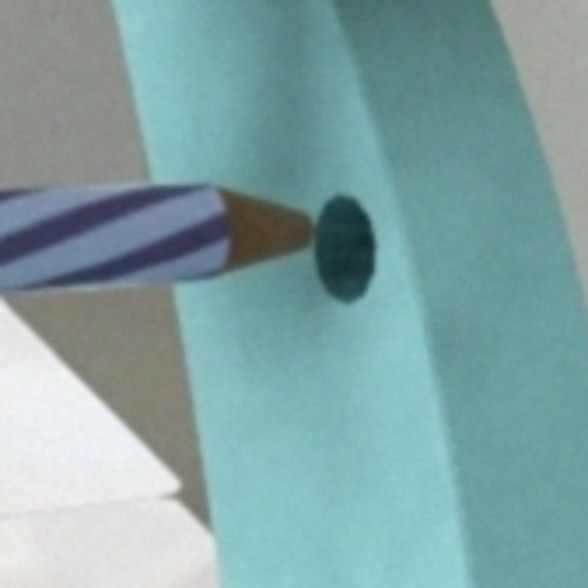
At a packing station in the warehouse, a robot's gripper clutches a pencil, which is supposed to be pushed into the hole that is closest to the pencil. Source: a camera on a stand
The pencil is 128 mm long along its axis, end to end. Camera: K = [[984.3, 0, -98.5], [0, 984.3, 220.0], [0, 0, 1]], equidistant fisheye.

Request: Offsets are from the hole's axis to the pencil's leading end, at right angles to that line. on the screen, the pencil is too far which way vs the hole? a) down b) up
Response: b
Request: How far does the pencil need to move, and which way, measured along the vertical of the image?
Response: 1.8 mm toward the bottom
